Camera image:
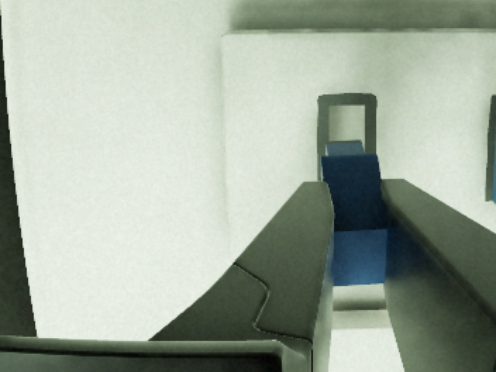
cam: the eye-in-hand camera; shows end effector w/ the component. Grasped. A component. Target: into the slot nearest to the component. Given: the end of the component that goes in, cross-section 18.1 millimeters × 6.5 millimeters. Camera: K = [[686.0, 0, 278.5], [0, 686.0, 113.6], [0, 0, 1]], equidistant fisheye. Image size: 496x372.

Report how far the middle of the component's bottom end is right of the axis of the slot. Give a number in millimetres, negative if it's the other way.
-2.4

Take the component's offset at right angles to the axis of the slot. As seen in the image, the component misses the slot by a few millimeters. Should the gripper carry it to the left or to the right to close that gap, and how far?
To the right, 2.4 mm

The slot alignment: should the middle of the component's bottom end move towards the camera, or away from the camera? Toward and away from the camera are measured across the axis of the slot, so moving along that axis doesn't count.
towards

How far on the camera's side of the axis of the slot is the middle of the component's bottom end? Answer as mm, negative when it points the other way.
-2.3

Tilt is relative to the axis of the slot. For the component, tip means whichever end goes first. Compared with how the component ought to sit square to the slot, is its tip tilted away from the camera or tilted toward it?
Toward it

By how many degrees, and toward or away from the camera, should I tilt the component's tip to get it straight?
7.8 degrees, away from the camera.

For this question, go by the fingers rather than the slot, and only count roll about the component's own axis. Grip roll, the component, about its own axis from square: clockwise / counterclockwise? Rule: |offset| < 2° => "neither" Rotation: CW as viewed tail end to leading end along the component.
neither

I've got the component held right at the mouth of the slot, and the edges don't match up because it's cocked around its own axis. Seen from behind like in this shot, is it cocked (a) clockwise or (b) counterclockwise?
b

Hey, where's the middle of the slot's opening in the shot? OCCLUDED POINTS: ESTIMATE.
(346, 151)

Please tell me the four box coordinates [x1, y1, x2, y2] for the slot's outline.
[328, 104, 365, 196]

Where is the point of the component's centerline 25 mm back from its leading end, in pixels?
(358, 255)

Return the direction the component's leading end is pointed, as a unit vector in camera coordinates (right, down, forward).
[0.00, -0.33, 0.95]

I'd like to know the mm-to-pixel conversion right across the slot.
4.9

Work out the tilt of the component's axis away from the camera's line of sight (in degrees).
25.7°

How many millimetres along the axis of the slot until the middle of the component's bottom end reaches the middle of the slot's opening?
14.6 mm

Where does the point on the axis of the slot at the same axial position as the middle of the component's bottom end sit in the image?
(353, 170)

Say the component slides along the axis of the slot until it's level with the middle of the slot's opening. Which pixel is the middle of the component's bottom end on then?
(338, 165)
